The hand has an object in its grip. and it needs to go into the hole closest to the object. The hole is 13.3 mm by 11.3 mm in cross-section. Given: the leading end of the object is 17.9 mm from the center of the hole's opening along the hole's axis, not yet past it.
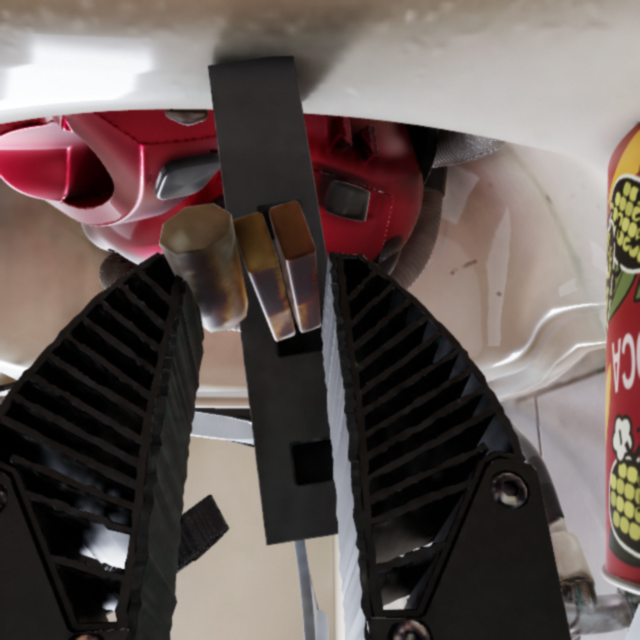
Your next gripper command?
Roll the object 10 degrees clockwise, as seen from its rear end. Then guide it straight in.
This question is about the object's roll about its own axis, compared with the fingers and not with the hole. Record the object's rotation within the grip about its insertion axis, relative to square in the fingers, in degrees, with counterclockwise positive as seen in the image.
+18°
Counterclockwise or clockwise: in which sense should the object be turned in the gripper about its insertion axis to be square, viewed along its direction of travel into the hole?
Clockwise
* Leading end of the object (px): (292, 316)
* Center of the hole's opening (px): (298, 333)
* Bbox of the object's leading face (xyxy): [263, 290, 322, 343]
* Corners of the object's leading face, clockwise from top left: (263, 305), (309, 290), (322, 327), (275, 343)
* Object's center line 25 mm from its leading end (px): (285, 286)
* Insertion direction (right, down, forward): [0.03, 0.26, 0.96]
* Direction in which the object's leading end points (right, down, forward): [0.01, 0.25, 0.97]
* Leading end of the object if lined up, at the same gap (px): (293, 316)
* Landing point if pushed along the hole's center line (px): (297, 334)
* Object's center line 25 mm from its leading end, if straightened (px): (283, 284)
